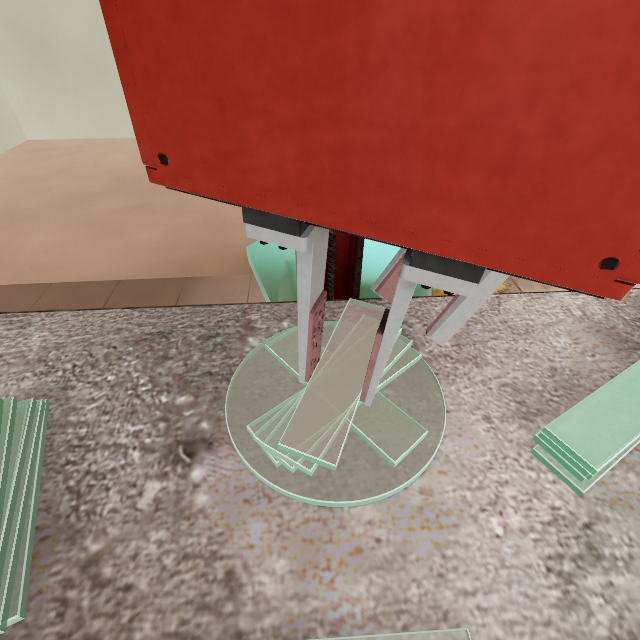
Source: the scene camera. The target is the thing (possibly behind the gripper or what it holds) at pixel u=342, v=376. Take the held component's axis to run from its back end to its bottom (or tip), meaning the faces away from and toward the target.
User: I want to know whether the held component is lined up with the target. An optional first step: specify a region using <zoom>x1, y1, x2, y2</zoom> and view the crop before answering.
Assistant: <zoom>180, 220, 520, 560</zoom>
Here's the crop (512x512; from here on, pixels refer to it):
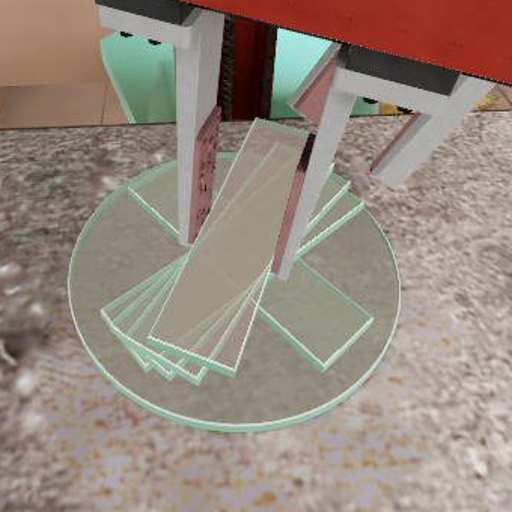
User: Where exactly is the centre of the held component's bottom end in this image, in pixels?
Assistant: (246, 224)
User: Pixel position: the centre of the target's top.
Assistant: (244, 236)
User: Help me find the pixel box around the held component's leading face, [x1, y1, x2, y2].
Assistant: [147, 124, 315, 378]
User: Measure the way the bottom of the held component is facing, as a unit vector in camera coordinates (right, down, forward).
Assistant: [-0.07, 0.73, 0.68]
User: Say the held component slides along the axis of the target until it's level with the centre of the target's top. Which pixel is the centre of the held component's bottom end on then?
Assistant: (245, 236)
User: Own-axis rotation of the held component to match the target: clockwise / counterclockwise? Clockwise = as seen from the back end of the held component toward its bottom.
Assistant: Clockwise
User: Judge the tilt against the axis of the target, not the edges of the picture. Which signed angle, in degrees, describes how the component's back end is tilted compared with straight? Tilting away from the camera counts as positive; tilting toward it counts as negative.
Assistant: -1.6°
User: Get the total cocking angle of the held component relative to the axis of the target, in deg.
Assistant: 4.7°
